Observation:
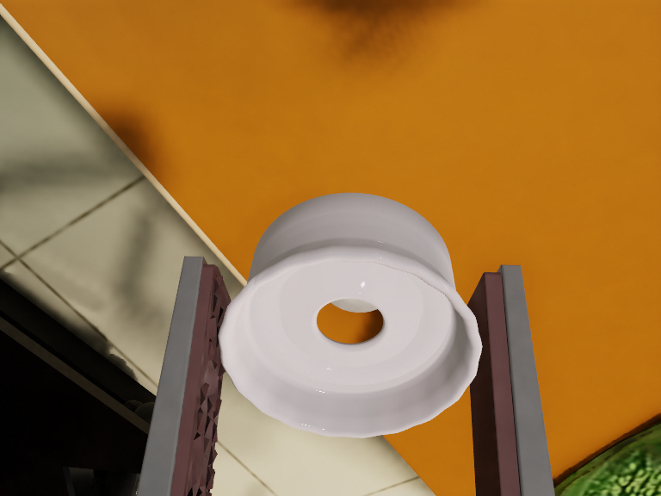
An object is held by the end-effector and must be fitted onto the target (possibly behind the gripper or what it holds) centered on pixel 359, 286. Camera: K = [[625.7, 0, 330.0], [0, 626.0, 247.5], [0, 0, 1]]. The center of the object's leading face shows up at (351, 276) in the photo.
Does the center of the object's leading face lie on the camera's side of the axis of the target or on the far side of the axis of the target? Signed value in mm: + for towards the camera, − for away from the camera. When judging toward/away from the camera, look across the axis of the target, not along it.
3.4
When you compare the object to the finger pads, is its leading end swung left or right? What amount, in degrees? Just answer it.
0 deg
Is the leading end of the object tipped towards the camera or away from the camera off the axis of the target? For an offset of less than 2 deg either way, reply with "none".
Towards
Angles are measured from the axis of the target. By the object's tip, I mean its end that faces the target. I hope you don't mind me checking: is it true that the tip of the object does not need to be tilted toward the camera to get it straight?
Yes
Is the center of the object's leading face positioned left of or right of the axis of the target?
Left
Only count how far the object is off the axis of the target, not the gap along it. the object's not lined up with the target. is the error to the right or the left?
to the left
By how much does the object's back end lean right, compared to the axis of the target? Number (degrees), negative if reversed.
0
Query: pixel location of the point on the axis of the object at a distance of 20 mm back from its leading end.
(349, 345)
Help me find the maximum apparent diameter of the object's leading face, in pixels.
199 px
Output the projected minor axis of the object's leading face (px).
154 px
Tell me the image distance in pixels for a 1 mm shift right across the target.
4.7
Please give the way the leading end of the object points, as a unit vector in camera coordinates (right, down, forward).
[0.05, -0.59, 0.80]
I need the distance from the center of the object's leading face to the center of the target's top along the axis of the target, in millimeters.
1.3 mm
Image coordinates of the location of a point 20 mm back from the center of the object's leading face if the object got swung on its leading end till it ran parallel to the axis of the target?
(348, 341)
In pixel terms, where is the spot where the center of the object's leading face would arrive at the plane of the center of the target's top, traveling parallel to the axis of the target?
(351, 273)
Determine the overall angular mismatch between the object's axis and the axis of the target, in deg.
3 deg
